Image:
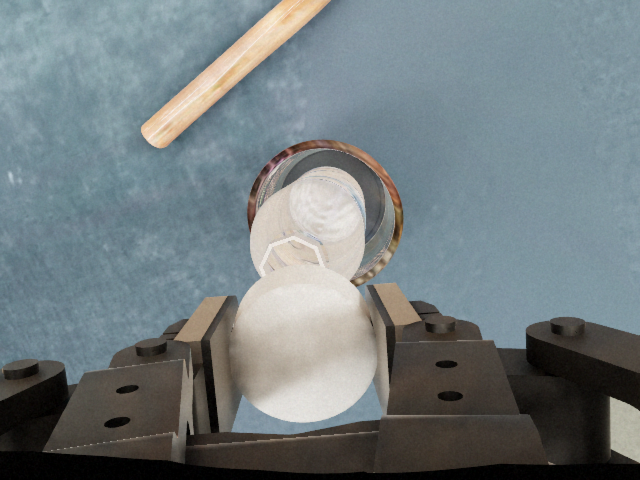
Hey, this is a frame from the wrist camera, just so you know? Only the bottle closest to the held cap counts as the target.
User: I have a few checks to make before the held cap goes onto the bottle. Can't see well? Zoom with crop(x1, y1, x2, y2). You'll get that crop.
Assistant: crop(130, 130, 480, 480)
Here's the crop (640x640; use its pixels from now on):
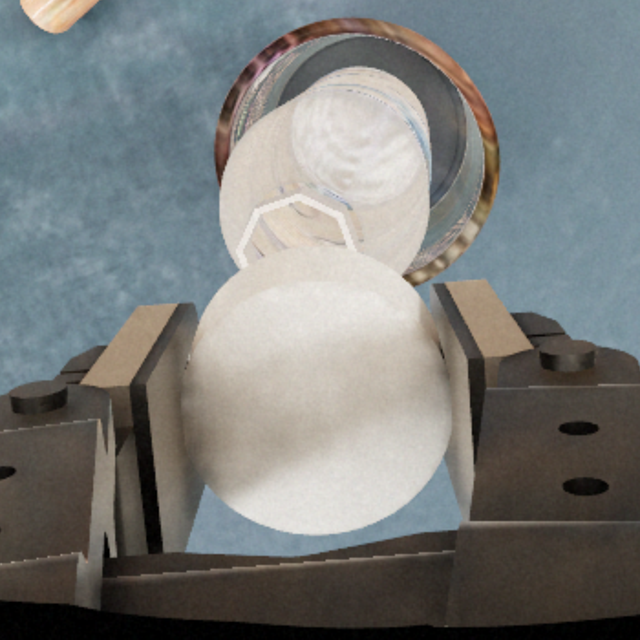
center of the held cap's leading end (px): (317, 365)
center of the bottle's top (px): (297, 254)
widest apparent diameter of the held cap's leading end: 251 px
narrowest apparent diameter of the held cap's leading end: 232 px
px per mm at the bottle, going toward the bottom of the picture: 4.8
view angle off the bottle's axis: 13°
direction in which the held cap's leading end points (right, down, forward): [-0.02, -0.25, 0.97]

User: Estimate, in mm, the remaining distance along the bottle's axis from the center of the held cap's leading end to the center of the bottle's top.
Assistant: Hard to tell from nearly end-on: about 90 to 115 mm. A look from the side would settle it.
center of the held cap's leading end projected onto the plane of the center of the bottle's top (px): (361, 226)

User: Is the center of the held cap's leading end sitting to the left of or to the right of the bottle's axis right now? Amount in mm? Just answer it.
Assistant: right, 13.1 mm

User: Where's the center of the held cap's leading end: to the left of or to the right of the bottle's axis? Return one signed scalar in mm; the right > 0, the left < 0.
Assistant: 13.1

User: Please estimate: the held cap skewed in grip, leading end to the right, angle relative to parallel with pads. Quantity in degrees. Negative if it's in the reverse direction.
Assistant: 0

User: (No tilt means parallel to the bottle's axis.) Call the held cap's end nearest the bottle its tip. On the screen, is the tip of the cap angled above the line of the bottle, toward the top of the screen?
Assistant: Yes

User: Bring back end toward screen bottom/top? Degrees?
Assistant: Toward screen top, 5°

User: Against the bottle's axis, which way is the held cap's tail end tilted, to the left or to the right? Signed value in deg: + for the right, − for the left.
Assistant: 5

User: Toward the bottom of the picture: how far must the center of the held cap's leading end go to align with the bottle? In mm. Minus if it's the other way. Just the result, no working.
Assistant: 6.1
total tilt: 8°
